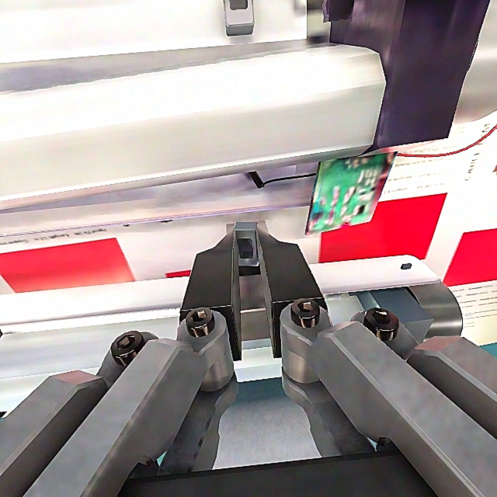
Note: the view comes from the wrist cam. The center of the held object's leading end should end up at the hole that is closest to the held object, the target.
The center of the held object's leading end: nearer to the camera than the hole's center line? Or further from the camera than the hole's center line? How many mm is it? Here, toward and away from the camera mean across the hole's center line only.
Further, 0.2 mm
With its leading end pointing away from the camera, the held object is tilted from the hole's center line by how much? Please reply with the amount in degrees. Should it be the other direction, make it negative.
-1
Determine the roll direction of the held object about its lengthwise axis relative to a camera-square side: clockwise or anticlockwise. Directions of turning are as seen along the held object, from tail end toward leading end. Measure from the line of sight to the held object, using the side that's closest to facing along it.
Clockwise
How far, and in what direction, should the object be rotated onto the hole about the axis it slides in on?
13 degrees counterclockwise
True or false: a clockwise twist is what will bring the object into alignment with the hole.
False
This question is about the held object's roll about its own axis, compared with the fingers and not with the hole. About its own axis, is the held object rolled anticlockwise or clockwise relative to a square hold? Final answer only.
Clockwise
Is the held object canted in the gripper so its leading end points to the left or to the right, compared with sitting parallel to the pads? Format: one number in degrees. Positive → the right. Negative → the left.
0
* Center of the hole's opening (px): [249, 268]
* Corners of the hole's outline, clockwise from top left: [236, 264], [260, 262], [262, 273], [236, 276]
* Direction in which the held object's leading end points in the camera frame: [0.09, 0.86, 0.51]
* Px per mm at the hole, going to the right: 2.0
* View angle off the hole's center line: 54°
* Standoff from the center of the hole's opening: 3.9 mm
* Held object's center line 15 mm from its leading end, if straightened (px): [246, 234]
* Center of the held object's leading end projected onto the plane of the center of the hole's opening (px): [249, 268]
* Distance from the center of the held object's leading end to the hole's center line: 0.3 mm
